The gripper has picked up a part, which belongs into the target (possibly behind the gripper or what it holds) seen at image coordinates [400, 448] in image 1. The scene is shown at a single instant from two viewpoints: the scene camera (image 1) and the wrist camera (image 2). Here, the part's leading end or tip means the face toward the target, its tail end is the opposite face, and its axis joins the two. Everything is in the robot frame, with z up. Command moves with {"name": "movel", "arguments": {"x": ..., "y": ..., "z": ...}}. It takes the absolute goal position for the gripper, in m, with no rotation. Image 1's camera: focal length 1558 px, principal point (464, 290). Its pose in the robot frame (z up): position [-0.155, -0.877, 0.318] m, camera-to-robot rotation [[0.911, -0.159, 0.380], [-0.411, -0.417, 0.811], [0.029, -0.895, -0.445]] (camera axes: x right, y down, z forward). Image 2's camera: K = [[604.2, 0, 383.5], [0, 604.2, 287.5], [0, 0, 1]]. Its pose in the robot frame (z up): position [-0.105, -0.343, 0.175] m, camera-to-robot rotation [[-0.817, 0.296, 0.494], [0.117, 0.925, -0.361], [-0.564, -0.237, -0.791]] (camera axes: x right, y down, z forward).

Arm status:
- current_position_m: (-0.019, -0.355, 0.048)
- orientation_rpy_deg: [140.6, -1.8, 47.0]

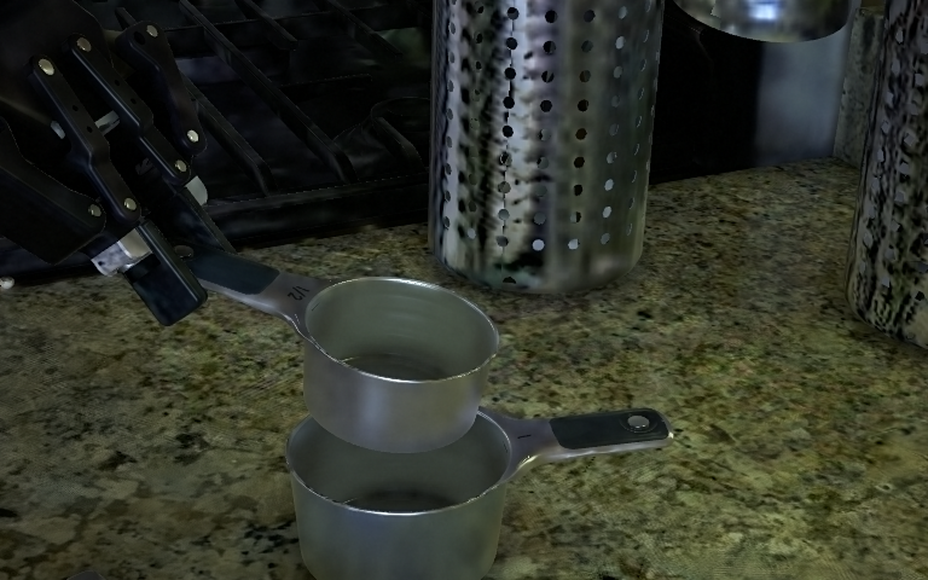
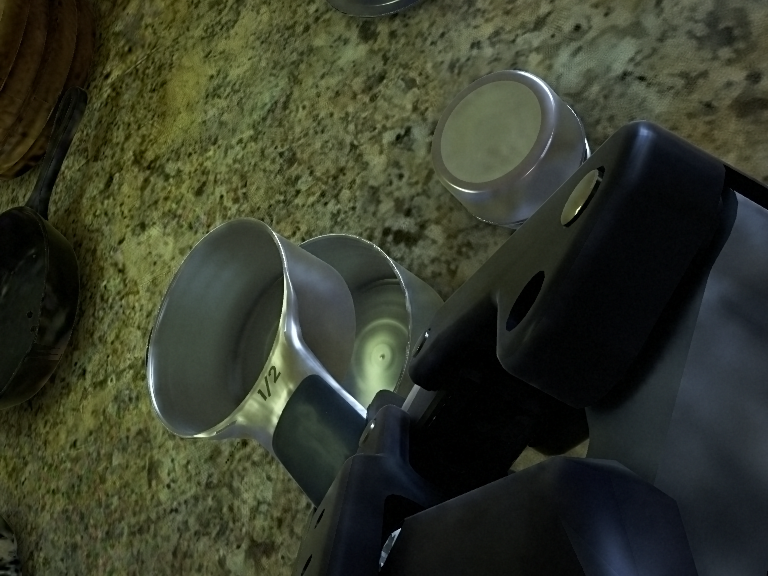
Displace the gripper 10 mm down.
{"name": "movel", "arguments": {"x": -0.019, "y": -0.355, "z": 0.038}}
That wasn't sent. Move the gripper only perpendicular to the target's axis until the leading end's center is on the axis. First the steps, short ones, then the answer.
Now at (-0.019, -0.355, 0.048)
Move by (0.002, -0.006, 0.000)
x: -0.019 + 0.002 = -0.017
y: -0.355 - 0.006 = -0.361
z: 0.048 + 0.000 = 0.048
=> {"name": "movel", "arguments": {"x": -0.017, "y": -0.361, "z": 0.048}}
